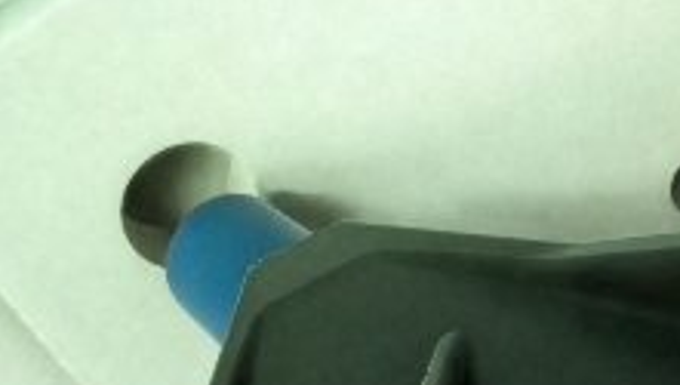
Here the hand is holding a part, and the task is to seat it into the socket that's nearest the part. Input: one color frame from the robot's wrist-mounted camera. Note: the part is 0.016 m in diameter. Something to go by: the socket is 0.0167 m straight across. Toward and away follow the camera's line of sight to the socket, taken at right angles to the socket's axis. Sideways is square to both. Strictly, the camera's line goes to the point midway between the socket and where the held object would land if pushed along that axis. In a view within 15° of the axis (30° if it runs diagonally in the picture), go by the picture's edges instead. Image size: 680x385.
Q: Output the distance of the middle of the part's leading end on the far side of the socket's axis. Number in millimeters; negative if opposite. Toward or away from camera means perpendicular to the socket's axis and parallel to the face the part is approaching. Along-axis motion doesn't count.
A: 3.8
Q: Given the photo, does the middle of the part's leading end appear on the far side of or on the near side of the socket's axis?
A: far side
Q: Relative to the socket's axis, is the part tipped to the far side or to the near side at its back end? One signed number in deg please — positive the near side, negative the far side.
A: 2
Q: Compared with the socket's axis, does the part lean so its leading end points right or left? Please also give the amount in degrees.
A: 9° left
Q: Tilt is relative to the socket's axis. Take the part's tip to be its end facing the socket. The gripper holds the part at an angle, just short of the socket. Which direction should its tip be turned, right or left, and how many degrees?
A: Right, 9 degrees
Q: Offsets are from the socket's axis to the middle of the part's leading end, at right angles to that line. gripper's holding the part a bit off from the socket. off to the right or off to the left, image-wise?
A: to the right
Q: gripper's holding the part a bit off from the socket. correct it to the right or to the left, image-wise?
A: to the left
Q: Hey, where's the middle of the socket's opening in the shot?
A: (190, 207)
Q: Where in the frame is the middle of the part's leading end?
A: (227, 257)
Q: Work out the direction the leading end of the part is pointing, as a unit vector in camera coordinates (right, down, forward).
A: [-0.45, -0.19, 0.87]
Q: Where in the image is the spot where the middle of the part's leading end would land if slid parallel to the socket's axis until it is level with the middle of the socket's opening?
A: (210, 227)
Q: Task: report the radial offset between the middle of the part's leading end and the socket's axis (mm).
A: 3.9
